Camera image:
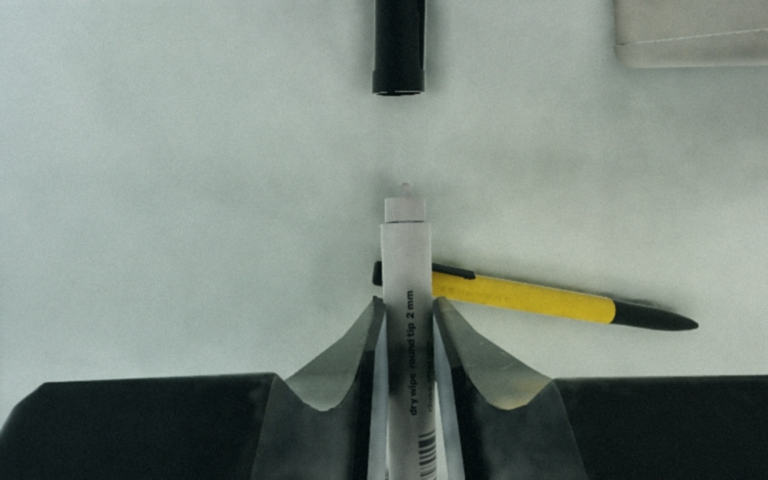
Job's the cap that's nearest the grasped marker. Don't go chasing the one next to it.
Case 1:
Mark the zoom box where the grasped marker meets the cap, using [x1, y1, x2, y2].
[290, 60, 610, 380]
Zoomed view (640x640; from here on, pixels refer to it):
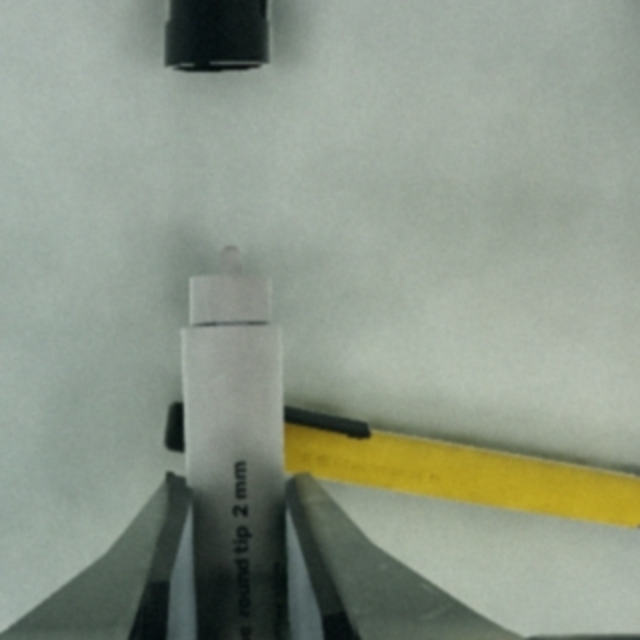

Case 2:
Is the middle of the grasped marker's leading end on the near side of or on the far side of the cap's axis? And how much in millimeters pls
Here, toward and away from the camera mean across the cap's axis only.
Hard to tell from this view: somewhere between 14 mm to the near side and 2 mm to the far side. I'd look again from closer, or from another side.

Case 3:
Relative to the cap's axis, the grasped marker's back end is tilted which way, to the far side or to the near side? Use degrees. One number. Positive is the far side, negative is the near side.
-14

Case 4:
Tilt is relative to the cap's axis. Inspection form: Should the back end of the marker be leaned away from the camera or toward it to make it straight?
The back end should be leaned 14° away from the camera.

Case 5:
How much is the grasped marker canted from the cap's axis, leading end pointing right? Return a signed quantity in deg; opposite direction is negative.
-1

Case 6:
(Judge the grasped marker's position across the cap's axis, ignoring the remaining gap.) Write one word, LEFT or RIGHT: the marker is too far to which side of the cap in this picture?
RIGHT
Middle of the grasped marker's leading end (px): (230,244)
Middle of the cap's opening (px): (217,67)
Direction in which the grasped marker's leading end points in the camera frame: [-0.03, -1.00, 0.01]
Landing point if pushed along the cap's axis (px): (227,65)
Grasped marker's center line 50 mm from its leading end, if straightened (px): (235,537)
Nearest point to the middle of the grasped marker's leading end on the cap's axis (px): (220,243)
